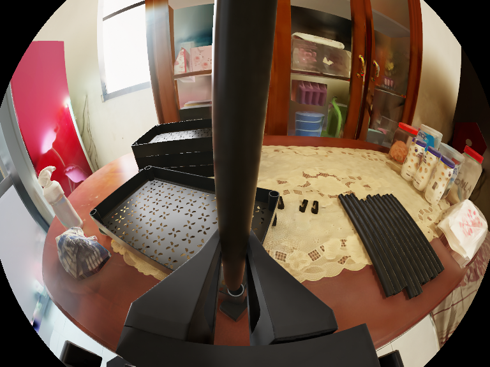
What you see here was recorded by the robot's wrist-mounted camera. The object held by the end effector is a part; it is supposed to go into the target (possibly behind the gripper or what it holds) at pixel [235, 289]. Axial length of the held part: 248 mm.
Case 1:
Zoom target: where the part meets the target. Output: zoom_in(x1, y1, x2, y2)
zoom_in(210, 220, 310, 320)
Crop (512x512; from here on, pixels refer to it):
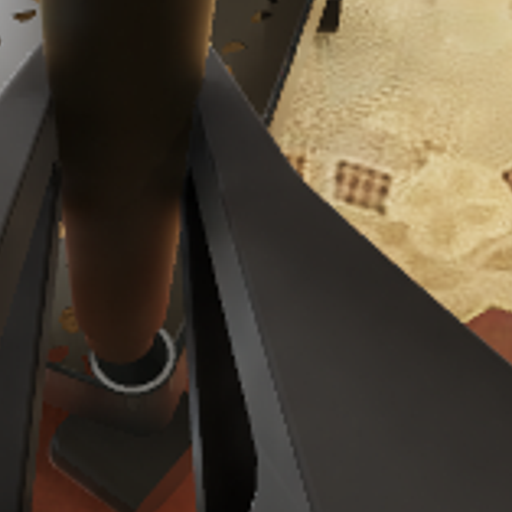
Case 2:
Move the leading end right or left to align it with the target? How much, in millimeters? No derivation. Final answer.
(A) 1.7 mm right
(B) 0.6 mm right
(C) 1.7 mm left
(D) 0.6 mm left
A
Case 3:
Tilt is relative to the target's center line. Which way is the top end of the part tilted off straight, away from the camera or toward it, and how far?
Toward the camera, 6 degrees
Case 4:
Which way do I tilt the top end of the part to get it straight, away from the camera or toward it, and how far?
Away from the camera, 6 degrees
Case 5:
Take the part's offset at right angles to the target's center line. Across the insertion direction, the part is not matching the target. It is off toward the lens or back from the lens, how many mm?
Back from the lens, 1.9 mm.
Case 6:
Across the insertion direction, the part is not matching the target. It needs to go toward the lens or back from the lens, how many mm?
Toward the lens, 1.9 mm.
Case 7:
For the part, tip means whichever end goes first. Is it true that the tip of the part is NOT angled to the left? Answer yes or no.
no
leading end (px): [119, 332]
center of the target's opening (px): [132, 354]
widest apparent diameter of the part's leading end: 70 px
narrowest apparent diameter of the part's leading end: 63 px
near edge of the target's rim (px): [137, 385]
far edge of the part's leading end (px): [114, 301]
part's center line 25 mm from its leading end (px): [120, 292]
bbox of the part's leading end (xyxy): [84, 301, 154, 364]
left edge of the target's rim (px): [97, 359]
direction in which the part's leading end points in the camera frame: [-0.06, 0.76, 0.64]
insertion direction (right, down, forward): [0.01, 0.82, 0.57]
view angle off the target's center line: 21°
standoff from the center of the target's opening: 8.4 mm
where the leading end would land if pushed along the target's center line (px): [122, 347]
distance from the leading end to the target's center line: 2.6 mm
